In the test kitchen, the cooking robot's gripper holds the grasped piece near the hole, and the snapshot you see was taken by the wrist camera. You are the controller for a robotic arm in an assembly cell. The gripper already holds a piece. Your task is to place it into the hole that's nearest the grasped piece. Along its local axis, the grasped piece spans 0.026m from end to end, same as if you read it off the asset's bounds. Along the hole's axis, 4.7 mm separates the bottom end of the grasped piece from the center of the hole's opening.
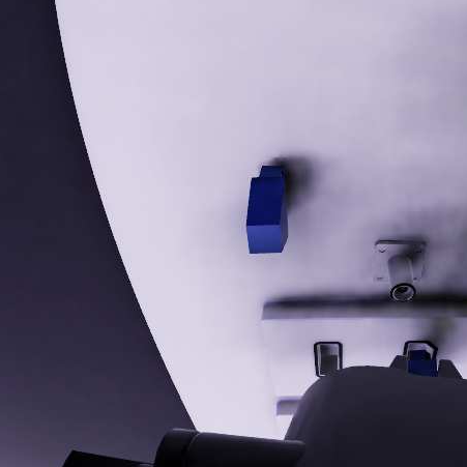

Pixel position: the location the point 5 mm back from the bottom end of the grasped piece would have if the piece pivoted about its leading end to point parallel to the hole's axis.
(422, 376)
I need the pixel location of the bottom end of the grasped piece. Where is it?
(420, 367)
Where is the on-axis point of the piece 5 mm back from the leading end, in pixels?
(421, 374)
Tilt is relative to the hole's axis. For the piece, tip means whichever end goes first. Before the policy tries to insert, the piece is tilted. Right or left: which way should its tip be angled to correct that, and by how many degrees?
Left, 4 degrees
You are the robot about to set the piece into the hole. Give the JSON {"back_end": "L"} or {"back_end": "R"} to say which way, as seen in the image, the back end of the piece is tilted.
{"back_end": "L"}
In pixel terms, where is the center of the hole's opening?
(419, 358)
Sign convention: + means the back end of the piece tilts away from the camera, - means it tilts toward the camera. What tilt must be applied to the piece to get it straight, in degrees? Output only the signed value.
+18
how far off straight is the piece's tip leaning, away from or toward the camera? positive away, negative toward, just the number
+18°
